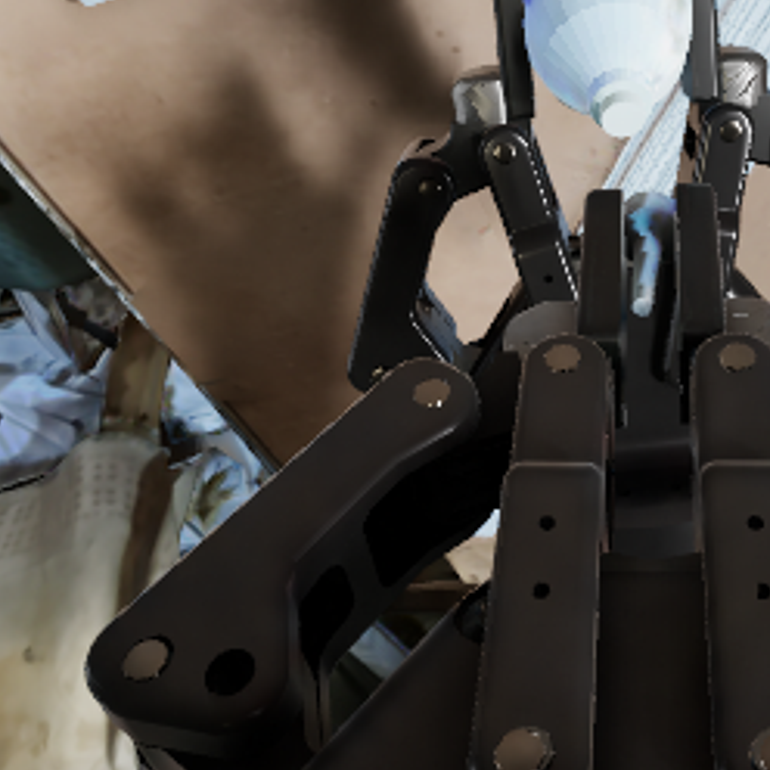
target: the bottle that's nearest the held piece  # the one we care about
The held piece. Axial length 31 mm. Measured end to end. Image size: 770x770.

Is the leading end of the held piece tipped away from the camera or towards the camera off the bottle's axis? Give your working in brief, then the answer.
If it were straight, the held piece would be seen about 44° from end-on
It's seen about 23° from end-on
Its back end leans 44 - 23 = 21° towards the camera, so its leading end points away from the camera
=> away

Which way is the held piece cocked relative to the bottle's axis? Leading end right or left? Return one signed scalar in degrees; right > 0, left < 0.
+6

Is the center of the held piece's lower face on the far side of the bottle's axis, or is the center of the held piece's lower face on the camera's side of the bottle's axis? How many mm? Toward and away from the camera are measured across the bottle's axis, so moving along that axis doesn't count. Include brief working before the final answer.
Leading end at (649, 224), bottle at (623, 119)
Gap along the axis ≈ 30.9 mm
Pushed straight on, it lands at (631, 118)
Its miss has a component of 0.2 px towards the camera
Scale that way ≈ 3.9 px/mm
Offset = 0.2 / 3.9 = 0.1 mm
=> 0.1 mm to the camera's side

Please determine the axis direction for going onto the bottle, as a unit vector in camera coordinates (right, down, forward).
[-0.08, -0.70, 0.71]
